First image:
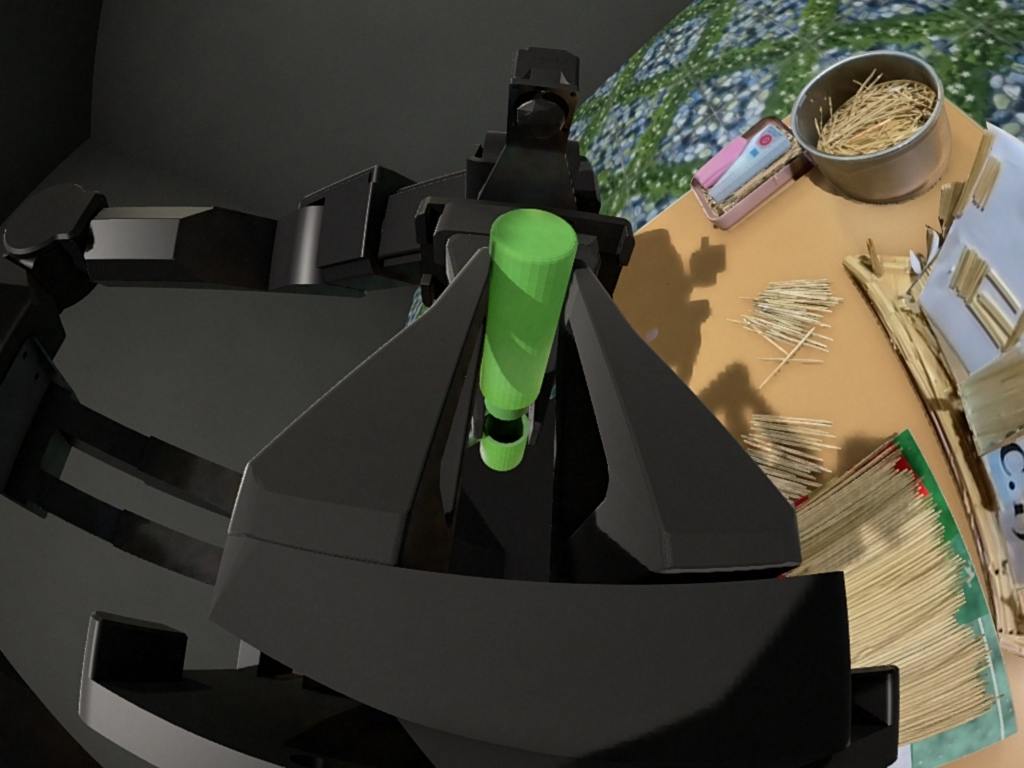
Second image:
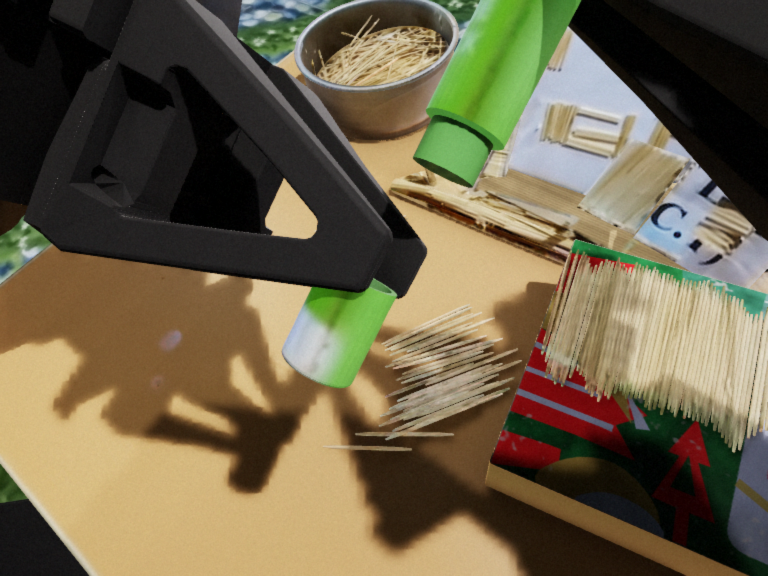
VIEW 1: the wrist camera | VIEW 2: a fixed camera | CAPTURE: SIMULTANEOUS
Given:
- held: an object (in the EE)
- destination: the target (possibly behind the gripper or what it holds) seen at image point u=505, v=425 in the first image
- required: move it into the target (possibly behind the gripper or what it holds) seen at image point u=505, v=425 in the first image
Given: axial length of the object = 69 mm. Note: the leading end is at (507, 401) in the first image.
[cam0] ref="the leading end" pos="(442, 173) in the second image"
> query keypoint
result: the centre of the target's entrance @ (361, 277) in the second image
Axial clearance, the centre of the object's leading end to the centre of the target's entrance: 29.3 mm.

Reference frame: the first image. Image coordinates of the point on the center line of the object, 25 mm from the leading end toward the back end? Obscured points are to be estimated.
(514, 354)
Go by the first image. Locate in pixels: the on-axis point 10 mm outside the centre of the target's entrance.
(507, 412)
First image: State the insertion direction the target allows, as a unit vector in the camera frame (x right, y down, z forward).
[-0.08, 0.56, 0.83]
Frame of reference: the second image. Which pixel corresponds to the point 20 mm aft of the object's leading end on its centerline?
(485, 88)
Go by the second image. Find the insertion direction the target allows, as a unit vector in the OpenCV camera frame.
[-0.45, 0.89, 0.13]
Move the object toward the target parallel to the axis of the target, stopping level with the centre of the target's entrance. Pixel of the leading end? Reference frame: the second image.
(382, 290)
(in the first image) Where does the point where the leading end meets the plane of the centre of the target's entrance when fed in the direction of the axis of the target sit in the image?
(501, 440)
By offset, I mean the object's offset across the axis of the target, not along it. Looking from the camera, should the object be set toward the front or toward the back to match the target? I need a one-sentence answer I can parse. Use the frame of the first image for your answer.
It should be set toward the back.
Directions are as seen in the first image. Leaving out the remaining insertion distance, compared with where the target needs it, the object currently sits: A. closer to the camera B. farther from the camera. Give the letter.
A
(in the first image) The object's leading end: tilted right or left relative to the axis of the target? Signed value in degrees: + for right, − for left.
-1
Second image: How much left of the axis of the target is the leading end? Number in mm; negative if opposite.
-5.9
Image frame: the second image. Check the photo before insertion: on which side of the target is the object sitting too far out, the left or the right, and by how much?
The right, 5.9 mm
